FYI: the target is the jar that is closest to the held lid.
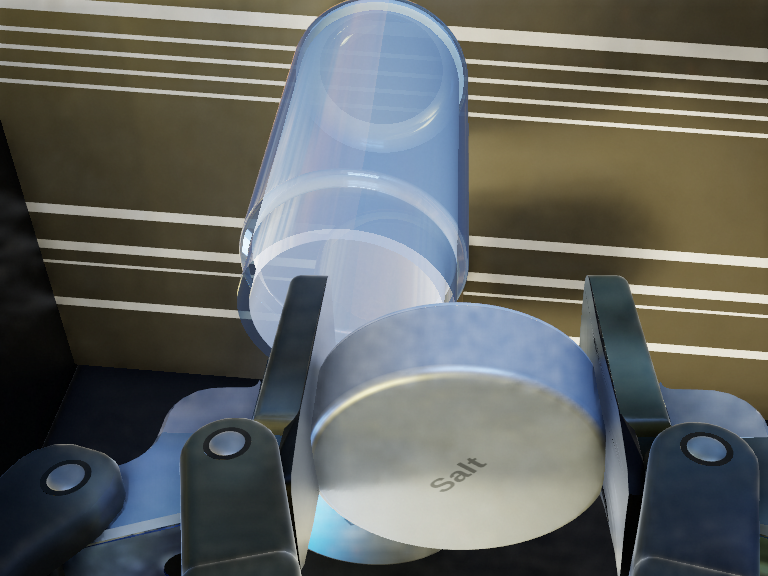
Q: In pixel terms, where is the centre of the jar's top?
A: [352, 271]
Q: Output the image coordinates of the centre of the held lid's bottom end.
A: [455, 402]
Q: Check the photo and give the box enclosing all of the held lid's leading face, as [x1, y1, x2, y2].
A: [314, 300, 600, 484]
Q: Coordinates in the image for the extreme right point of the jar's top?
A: [464, 280]
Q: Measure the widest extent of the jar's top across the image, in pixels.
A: 223 px
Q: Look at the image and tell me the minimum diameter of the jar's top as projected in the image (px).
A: 164 px
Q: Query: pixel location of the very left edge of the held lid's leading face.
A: [313, 393]
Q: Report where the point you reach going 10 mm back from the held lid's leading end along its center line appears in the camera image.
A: [456, 455]
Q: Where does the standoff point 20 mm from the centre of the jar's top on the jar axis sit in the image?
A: [340, 349]
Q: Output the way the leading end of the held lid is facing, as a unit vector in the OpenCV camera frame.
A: [0.05, -0.68, 0.73]
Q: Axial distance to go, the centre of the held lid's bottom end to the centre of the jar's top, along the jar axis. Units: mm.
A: 32.8 mm
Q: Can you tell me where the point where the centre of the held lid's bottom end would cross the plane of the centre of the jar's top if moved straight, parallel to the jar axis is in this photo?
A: [457, 263]
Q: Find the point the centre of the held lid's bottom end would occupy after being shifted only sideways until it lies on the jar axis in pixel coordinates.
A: [332, 408]
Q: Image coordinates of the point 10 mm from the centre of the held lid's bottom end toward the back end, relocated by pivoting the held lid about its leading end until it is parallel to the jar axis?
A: [455, 455]
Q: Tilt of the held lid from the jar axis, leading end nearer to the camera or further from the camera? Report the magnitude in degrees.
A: 0 degrees
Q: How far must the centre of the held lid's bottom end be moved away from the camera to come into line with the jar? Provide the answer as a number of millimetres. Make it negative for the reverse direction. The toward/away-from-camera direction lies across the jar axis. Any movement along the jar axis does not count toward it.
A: 3.9
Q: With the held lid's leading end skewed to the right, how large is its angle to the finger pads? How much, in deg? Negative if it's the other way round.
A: 0
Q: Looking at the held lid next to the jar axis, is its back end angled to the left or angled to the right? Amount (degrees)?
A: Right, 1 degree
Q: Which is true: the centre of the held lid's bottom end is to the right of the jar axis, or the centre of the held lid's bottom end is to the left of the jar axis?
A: Right
